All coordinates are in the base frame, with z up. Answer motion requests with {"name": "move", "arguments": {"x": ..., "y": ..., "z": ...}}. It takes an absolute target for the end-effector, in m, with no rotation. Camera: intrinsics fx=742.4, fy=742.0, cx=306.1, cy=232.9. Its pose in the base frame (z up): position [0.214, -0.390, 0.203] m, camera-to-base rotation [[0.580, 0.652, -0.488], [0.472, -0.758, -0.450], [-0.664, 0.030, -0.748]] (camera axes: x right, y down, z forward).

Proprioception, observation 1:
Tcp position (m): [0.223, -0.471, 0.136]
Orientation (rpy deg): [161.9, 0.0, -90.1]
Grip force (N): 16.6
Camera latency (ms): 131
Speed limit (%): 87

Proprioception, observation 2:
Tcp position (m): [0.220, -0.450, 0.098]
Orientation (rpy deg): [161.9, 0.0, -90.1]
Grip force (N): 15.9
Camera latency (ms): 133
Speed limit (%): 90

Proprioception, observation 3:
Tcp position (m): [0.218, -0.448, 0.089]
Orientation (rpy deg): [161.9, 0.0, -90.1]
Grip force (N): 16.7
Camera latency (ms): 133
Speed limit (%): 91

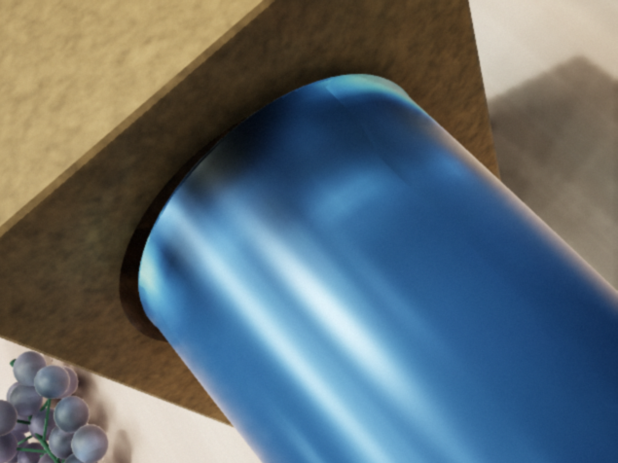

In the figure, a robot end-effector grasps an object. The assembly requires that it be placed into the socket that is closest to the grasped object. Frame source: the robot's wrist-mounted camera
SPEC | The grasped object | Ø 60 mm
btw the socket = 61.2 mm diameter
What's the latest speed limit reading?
91%
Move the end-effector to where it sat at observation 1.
{"name": "move", "arguments": {"x": 0.223, "y": -0.471, "z": 0.136}}
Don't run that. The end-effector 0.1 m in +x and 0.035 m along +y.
{"name": "move", "arguments": {"x": 0.318, "y": -0.413, "z": 0.089}}
